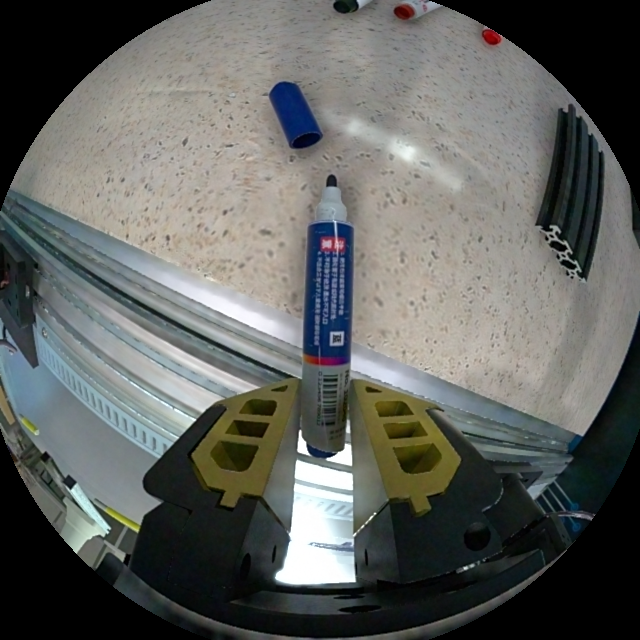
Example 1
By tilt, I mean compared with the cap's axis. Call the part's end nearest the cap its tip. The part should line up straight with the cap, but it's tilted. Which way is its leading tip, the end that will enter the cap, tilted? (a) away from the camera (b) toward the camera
a

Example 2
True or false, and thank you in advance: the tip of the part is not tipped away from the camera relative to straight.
False

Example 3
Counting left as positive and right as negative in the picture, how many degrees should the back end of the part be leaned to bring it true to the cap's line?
-19°

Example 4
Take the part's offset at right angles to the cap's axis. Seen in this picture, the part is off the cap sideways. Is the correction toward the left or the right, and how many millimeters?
Toward the left, 4 mm

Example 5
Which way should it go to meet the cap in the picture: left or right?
Left

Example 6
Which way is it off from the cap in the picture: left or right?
Right
